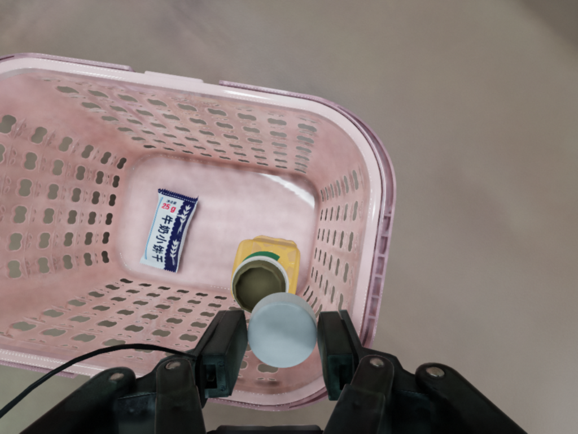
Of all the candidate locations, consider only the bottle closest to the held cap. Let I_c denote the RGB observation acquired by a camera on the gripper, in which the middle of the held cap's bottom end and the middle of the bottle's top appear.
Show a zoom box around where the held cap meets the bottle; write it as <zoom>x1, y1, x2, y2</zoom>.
<zoom>200, 230, 370, 400</zoom>
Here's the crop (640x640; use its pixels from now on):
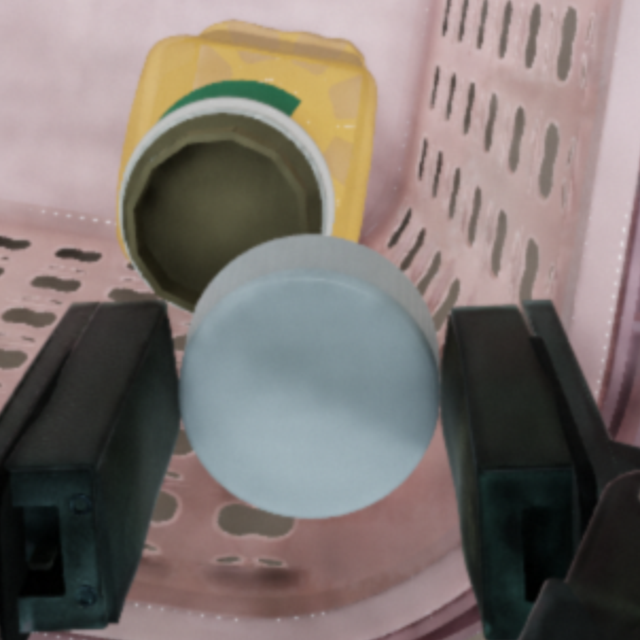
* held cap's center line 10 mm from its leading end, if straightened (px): (310, 379)
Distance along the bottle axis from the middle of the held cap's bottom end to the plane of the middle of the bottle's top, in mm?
Hard to tell when looking along the axis: roughly 12 to 33 mm. A look from the side would help.
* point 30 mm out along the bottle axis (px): (193, 269)
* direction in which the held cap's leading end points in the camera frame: [0.02, -0.12, 0.99]
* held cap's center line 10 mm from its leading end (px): (309, 389)
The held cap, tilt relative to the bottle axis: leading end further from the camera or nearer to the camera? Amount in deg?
8.1° nearer
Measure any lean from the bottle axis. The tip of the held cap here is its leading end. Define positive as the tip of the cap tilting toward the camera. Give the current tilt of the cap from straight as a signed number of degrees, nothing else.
8.1
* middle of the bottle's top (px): (217, 224)
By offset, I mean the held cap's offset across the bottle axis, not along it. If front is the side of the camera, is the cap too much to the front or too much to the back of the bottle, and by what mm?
Too much to the back, 8.5 mm.
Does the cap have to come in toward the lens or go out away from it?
in
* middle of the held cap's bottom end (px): (312, 355)
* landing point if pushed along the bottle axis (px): (317, 303)
